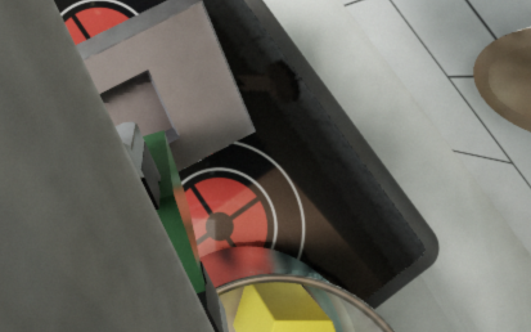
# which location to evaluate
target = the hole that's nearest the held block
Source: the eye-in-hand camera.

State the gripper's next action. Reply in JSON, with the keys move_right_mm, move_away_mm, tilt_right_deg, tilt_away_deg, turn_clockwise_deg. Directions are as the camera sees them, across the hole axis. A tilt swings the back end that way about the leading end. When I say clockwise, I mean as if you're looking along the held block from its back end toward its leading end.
{"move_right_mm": 4.0, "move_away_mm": -9.0, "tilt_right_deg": 11, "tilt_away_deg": 5, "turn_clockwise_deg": -7}

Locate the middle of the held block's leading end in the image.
(119, 184)

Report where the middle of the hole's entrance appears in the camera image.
(114, 130)

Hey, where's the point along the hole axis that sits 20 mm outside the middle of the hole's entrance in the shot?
(123, 154)

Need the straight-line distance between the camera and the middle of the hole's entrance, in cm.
15.2 cm

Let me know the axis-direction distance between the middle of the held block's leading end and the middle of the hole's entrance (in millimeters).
20.3

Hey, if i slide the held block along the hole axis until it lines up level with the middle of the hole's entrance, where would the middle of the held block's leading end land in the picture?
(111, 155)

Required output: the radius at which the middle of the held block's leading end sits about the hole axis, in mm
9.8
